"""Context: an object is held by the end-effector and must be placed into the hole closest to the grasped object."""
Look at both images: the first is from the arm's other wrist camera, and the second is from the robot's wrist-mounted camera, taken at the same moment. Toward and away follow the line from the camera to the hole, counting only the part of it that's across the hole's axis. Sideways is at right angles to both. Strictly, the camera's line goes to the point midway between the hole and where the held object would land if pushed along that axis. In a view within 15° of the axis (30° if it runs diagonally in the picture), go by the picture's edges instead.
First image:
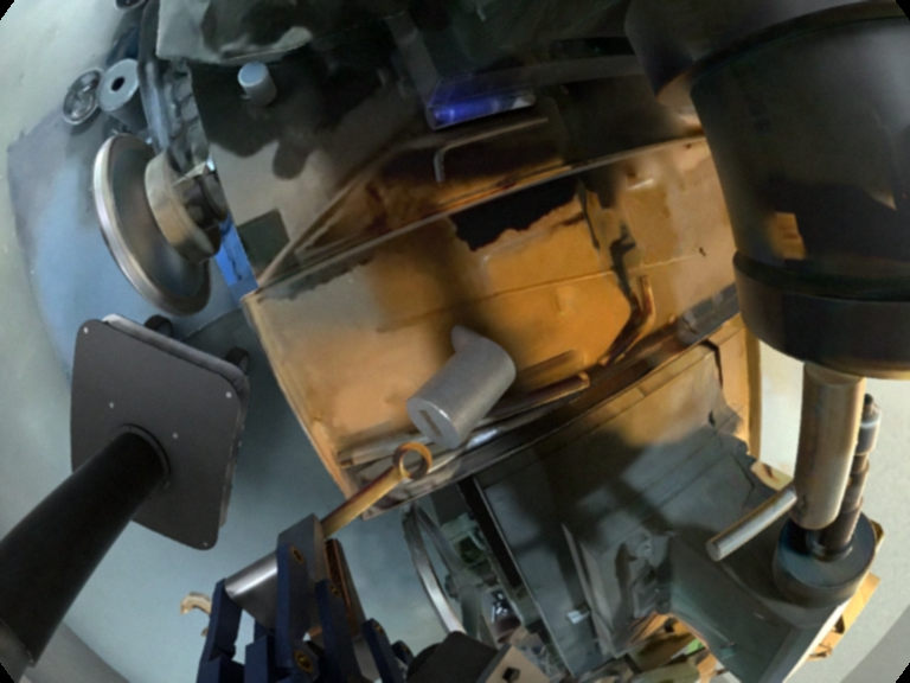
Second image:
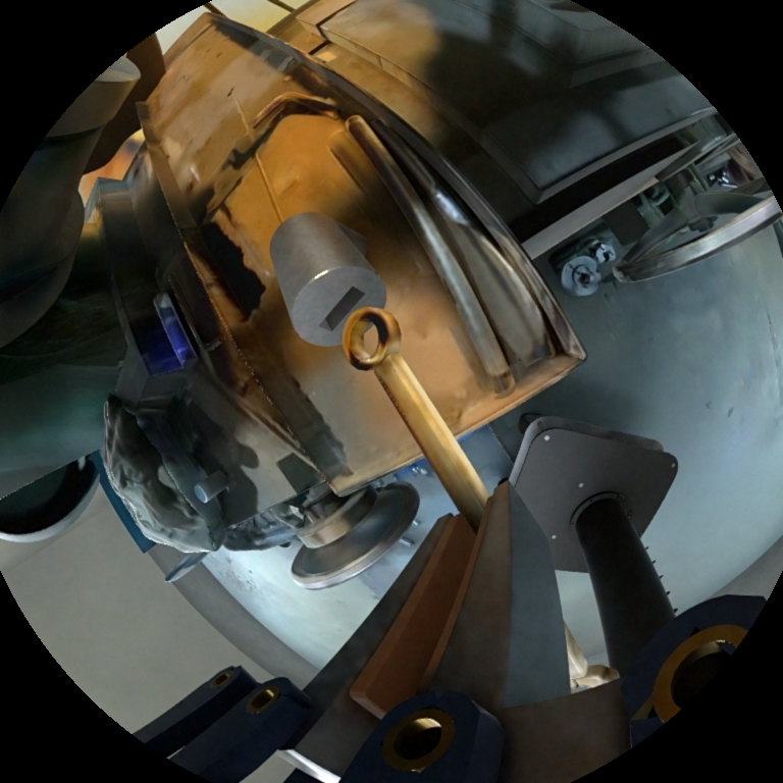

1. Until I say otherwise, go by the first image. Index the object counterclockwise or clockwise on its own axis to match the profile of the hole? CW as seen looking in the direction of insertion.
Clockwise
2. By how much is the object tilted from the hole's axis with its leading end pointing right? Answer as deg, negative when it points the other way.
+7
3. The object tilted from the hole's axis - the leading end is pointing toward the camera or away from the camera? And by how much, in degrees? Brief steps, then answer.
If it were straight, the object would be seen about 69° from end-on
It's seen about 77° from end-on
Its back end leans 77 - 69 = 8° away from the camera, so its leading end points toward the camera
Answer: 8 degrees toward
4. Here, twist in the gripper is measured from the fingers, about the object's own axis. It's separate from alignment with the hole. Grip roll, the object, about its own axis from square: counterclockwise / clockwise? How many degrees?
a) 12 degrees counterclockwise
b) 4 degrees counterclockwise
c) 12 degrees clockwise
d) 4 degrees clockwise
a
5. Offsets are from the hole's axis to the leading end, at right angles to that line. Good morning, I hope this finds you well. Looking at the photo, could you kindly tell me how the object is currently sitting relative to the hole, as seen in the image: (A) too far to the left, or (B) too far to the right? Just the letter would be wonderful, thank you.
B
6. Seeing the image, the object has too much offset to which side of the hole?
The right
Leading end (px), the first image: [426, 449]
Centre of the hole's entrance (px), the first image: [431, 424]
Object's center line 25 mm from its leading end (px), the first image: [388, 480]
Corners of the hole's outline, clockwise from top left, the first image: [418, 410], [425, 410], [445, 438], [437, 437]
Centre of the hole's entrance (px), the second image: [341, 309]
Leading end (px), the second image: [356, 317]
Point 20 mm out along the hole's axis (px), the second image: [362, 347]
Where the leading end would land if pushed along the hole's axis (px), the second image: [343, 295]
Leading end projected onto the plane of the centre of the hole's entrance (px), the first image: [441, 432]
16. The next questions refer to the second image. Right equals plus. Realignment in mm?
-3.1 mm
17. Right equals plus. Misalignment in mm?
3.1 mm
